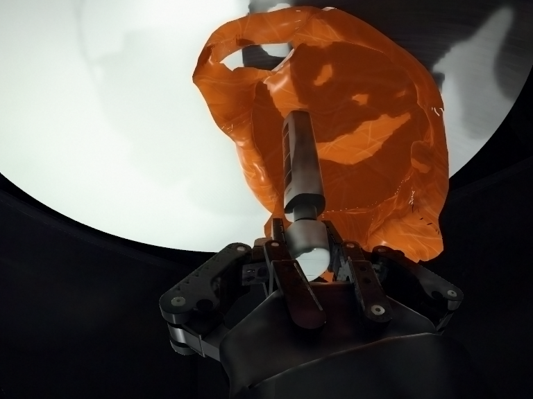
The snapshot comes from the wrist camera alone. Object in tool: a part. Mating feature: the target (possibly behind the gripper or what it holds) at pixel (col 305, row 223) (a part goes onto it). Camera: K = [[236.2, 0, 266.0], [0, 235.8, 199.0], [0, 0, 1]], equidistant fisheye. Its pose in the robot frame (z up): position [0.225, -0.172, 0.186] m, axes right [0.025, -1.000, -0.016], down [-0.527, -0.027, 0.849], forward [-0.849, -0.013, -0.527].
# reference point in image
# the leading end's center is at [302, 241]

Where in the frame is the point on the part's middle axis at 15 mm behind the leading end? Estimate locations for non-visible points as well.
[304, 259]
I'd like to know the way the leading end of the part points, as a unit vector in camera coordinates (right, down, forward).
[0.02, -0.70, 0.71]
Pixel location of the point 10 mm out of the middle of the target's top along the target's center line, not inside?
[306, 235]
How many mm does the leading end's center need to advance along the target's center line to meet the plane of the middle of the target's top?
17.4 mm
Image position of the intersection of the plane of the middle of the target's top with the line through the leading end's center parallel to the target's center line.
[301, 218]
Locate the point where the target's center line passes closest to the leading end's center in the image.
[306, 244]
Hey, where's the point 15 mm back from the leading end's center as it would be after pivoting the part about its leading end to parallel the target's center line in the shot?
[304, 261]
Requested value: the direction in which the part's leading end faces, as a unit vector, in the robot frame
[-0.23, -0.01, -0.97]
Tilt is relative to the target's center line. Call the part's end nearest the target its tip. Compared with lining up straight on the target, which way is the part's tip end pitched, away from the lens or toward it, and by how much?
Away from the lens, 13.2°
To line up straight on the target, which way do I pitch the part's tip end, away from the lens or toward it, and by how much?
Toward the lens, 13.2°
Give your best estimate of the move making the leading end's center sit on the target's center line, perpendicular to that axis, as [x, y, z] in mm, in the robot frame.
[-7.4, -4.1, 0.0]
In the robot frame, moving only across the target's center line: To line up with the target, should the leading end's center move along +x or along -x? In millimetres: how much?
7.4 mm -x
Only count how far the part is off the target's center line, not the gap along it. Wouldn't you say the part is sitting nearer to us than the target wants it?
Yes
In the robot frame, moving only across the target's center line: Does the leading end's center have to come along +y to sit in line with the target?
no
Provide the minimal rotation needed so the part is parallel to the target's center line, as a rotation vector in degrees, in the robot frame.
[0, -13, 0]
